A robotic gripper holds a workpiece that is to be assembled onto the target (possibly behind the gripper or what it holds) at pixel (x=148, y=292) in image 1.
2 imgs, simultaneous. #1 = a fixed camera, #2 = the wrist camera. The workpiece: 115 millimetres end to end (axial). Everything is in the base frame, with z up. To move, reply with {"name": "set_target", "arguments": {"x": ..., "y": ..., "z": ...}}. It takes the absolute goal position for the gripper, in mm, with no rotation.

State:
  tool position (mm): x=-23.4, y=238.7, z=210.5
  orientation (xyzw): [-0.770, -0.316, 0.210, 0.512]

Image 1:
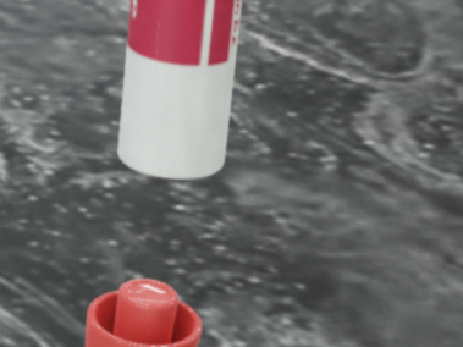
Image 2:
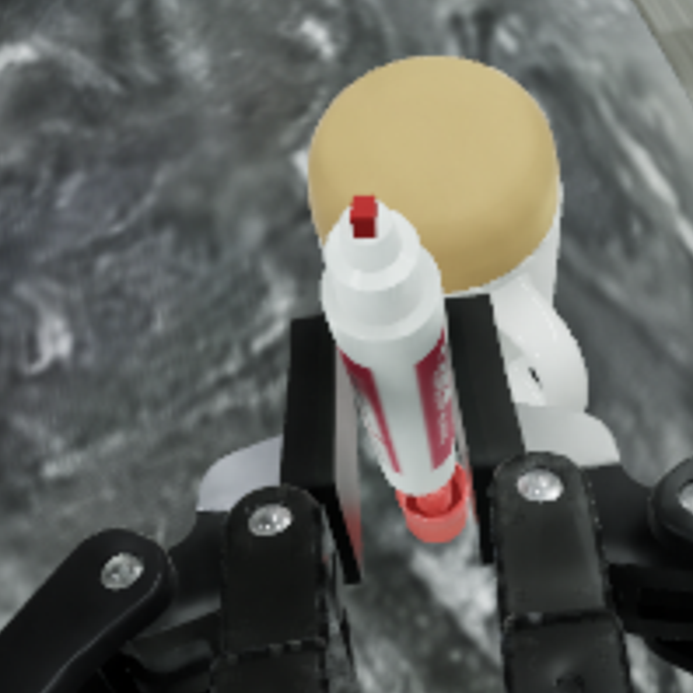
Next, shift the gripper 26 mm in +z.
{"name": "set_target", "arguments": {"x": -23.4, "y": 238.7, "z": 236.5}}
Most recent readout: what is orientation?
[-0.770, -0.316, 0.210, 0.512]
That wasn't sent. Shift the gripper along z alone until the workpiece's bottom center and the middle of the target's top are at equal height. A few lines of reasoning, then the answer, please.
Now at x=-23.4, y=238.7, z=210.5
Move by x=0.0, y=0.0, z=-22.1
x: -23.4 + 0.0 = -23.4
y: 238.7 + 0.0 = 238.7
z: 210.5 - 22.1 = 188.4
Answer: {"name": "set_target", "arguments": {"x": -23.4, "y": 238.7, "z": 188.4}}
